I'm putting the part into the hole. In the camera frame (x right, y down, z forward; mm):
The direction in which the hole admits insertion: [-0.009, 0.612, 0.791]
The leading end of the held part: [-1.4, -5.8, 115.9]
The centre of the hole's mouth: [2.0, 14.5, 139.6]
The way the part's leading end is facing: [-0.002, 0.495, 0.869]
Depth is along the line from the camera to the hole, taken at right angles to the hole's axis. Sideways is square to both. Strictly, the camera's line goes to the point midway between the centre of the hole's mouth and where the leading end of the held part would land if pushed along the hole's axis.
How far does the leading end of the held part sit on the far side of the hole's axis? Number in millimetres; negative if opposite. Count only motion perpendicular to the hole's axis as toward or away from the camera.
2
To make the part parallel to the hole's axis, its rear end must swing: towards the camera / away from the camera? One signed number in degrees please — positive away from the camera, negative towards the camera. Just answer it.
8.1
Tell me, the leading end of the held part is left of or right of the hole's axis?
Left
